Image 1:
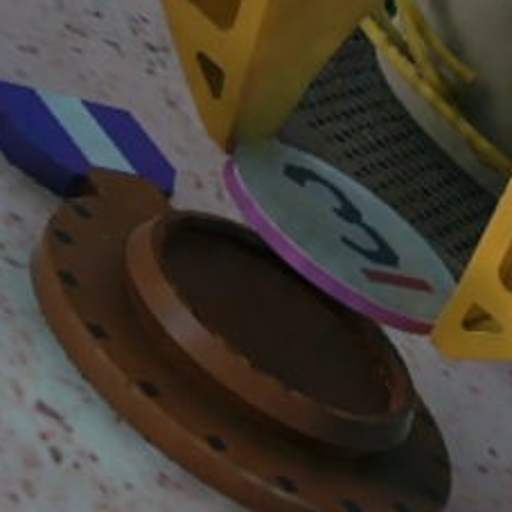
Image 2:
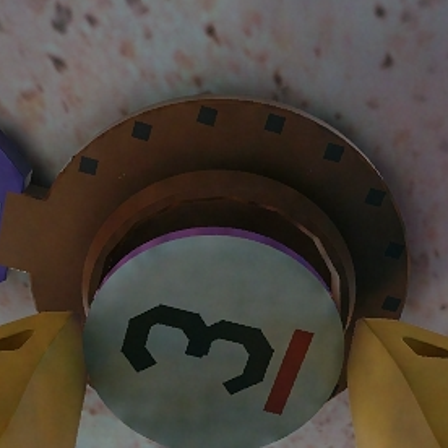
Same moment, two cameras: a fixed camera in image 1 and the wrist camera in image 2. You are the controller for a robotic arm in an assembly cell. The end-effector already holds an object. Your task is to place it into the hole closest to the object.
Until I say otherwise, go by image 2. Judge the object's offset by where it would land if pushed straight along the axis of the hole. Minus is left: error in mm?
-0.8 mm

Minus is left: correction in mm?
0.8 mm

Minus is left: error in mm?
-0.8 mm

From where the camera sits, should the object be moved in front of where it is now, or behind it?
behind
